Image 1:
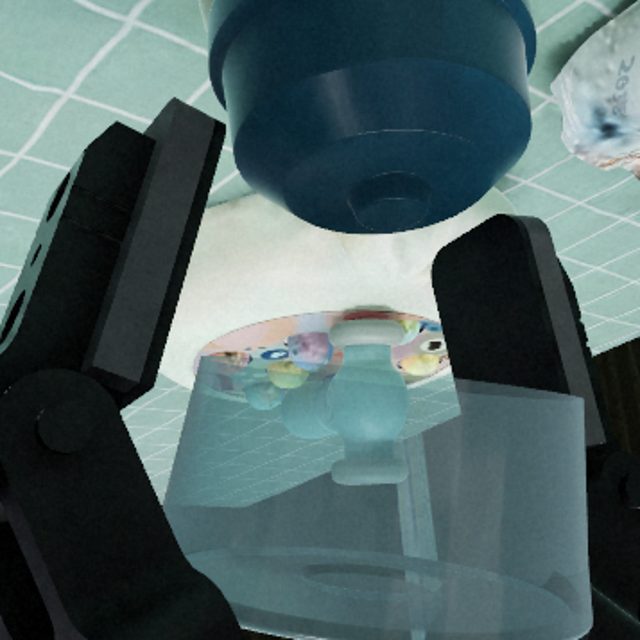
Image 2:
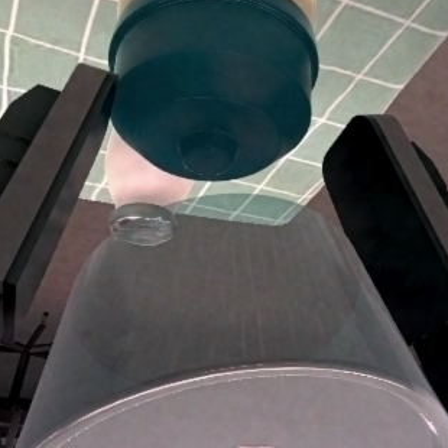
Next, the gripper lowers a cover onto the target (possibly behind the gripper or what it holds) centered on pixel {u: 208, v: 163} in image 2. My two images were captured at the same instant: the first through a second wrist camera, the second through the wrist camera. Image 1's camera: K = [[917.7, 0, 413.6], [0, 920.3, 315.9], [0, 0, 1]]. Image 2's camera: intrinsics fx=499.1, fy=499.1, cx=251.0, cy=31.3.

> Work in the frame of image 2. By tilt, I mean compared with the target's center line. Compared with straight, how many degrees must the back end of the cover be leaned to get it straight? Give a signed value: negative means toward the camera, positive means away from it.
+19°
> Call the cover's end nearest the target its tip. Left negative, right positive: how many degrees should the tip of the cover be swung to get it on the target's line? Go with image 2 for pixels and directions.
6°
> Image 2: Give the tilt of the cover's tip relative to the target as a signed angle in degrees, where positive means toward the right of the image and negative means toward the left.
-6°
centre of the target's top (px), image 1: (391, 215)
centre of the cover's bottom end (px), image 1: (392, 379)
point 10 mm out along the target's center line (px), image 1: (398, 281)
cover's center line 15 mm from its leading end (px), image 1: (379, 499)
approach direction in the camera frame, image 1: [-0.11, -0.93, 0.36]
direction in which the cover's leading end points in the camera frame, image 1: [0.11, -0.99, 0.11]
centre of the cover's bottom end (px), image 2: (220, 303)
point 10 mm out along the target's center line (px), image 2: (205, 211)
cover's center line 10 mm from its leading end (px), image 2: (226, 366)
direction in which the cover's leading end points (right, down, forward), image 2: [-0.13, -0.43, 0.89]
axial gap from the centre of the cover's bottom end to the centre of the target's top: 25 mm
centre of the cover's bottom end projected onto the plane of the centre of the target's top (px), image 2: (225, 170)
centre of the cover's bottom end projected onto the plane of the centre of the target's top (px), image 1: (374, 205)
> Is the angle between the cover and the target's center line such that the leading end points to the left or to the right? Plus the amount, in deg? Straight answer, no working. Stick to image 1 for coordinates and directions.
13° right
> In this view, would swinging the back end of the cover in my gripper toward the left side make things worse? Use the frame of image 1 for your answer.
Yes
